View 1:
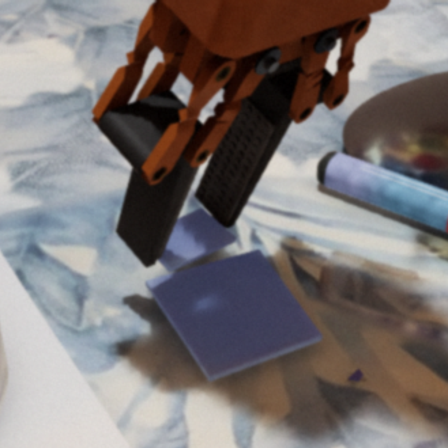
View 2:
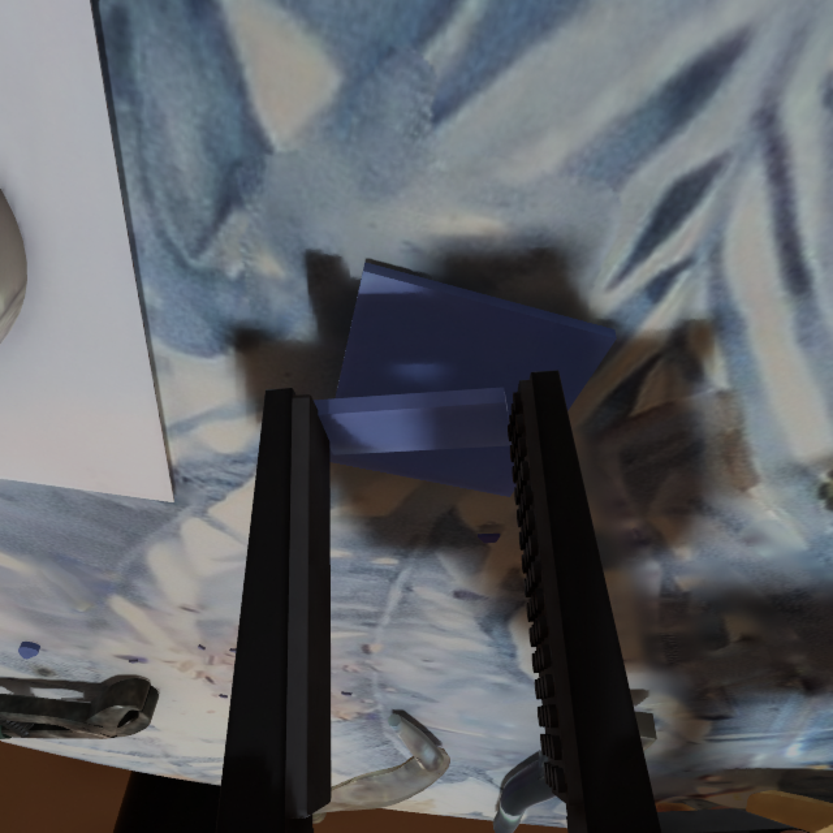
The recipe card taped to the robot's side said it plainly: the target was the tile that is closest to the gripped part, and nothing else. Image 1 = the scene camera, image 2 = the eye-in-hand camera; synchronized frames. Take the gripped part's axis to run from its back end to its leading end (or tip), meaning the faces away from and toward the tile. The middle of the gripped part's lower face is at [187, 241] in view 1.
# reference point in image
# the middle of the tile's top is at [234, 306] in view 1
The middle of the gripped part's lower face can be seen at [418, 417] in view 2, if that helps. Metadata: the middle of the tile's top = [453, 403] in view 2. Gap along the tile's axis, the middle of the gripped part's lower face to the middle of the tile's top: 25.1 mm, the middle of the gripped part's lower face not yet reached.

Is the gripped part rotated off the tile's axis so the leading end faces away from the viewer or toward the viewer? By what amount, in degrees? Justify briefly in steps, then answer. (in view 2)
If it were straight, the gripped part would be seen about 48° from end-on
It's seen about 66° from end-on
Its back end leans 66 - 48 = 18° away from the viewer, so its leading end points toward the viewer
Final answer: Toward, 18°
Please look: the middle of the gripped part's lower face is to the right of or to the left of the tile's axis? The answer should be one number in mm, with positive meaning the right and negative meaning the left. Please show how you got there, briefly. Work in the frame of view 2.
Leading end at [418, 417], tile at [453, 403]
Gap along the axis ≈ 25.1 mm
Pushed straight on, it lands at [425, 329]
Its miss has a component of 31.8 px to the left
Scale that way ≈ 4.47 px/mm
Offset = 31.8 / 4.47 = 7.1 mm
Final answer: -7.1
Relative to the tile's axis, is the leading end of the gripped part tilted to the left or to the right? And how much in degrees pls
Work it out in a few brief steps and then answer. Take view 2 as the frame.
Leading end at [418, 417]
10 mm back along its center line: [420, 466]
If it were straight, that would be at [414, 458]
The difference has a component of 6.0 px to the right
At about 5.5 px/mm, that's 6.0 / 5.5 = 1.1 mm
Its back end leans asin(1.1 / 10) = 6° that way, so its leading end points to the left
Final answer: Left, 6°
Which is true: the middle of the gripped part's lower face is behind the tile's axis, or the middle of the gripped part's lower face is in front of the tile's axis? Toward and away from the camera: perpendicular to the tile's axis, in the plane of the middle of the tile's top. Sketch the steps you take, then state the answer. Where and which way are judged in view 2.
View 2: leading end at [418, 417], tile at [453, 403]
View 1: leading end at [187, 241], tile at [234, 306]
Let g be the gap along the axis, d the offset away from view 2's camera, and s the offset to the right in view 2
s ≈ -7.1 mm
In view 2 it looks 2.9 mm out along the axis: 0.73 g + 0.68 d + 0.02 s = 2.9
In view 1 it looks 26.9 mm out along the axis: 0.73 g - 0.53 d + 0.44 s = 26.9
Solving: g = 24.9 mm, d = -22.3 mm
Final answer: In front
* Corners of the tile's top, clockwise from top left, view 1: [145, 280], [256, 246], [327, 333], [208, 377]
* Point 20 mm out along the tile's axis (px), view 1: [235, 271]
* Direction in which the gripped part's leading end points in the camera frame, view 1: [-0.33, 0.61, 0.73]
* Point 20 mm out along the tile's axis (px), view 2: [450, 470]
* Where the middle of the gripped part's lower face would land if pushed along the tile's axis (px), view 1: [188, 285]
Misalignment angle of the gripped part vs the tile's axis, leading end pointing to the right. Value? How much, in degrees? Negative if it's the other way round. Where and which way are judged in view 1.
-16
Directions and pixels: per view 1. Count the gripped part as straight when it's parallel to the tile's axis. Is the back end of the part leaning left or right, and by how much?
Right, 16°
